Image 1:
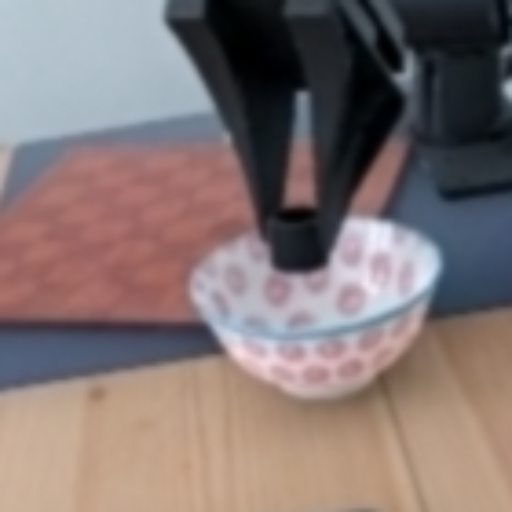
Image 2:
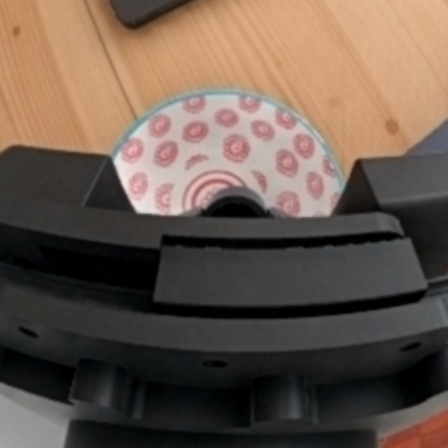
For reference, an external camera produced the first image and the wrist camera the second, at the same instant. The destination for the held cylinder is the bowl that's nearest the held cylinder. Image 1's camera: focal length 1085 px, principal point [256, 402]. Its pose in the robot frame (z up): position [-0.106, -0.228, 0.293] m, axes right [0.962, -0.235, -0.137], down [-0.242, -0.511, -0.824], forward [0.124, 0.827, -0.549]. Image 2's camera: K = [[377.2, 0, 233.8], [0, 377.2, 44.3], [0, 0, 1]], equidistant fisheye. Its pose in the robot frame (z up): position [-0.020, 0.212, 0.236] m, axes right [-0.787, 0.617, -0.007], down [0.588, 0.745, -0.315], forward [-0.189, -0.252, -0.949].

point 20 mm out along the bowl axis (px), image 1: [310, 231]
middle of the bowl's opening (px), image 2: [220, 213]
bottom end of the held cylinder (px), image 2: [236, 215]
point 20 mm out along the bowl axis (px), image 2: [218, 219]
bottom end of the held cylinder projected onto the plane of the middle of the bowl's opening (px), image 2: [236, 214]
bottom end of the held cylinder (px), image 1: [300, 264]
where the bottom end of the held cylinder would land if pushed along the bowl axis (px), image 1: [301, 268]
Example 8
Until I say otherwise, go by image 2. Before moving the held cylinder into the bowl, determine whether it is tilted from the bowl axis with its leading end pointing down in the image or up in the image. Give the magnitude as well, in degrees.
7 degrees up
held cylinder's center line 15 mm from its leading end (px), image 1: [298, 234]
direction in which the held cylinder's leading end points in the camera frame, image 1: [0.08, 0.88, 0.46]
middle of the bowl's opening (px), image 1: [314, 269]
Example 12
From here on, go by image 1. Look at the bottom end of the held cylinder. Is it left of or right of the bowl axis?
left
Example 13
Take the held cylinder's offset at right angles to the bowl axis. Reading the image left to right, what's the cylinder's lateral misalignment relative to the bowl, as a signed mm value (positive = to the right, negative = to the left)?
-6 mm
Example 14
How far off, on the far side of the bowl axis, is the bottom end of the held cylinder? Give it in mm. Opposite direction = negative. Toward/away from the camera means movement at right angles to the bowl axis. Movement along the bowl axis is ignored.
4
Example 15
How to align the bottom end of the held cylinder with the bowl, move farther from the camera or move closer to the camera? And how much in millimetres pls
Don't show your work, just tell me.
4 mm closer
